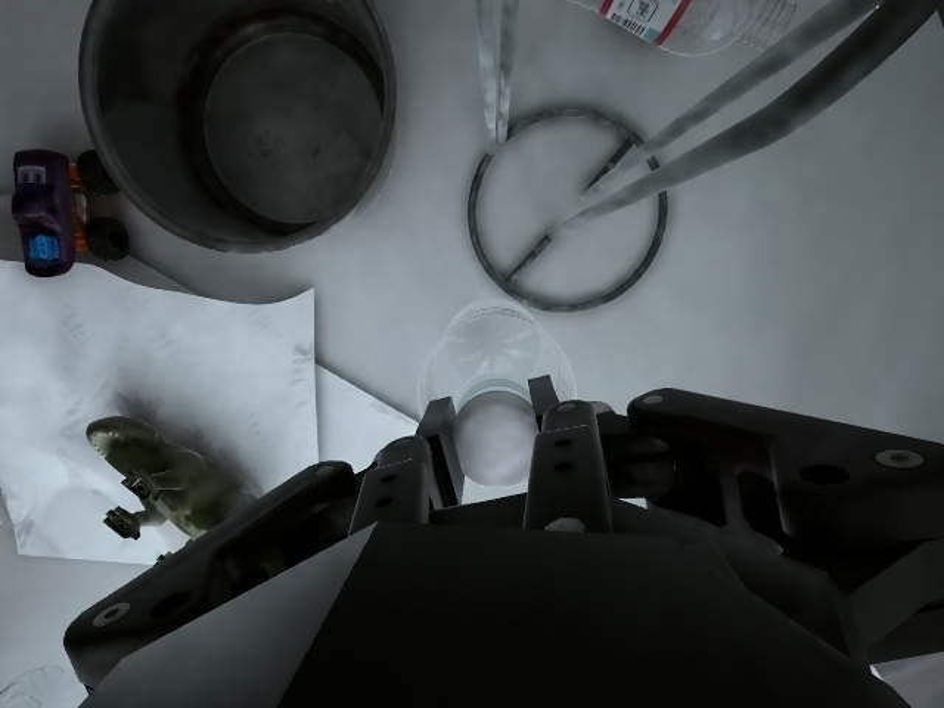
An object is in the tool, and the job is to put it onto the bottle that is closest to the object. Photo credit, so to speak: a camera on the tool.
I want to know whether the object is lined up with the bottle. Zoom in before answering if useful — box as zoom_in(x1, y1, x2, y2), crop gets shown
zoom_in(420, 360, 570, 510)
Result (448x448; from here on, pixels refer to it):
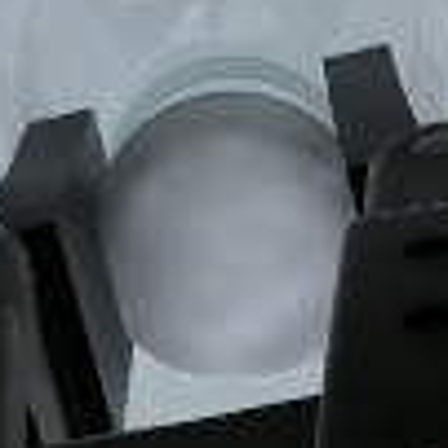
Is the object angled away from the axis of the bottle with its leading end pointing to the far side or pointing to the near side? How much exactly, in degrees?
near side, 6 degrees
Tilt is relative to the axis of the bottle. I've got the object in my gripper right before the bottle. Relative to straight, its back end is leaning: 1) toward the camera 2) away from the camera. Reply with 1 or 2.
2
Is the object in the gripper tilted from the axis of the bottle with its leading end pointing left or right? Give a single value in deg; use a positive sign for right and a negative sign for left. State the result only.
1
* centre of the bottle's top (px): (232, 183)
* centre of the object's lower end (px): (232, 216)
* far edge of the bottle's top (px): (242, 306)
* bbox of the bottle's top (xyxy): [103, 58, 362, 305]
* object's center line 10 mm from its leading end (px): (234, 258)
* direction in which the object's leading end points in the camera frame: [0.03, -0.27, 0.96]
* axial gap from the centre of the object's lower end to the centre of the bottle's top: 10.5 mm
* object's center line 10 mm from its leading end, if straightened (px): (235, 248)
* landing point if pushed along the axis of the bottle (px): (230, 186)
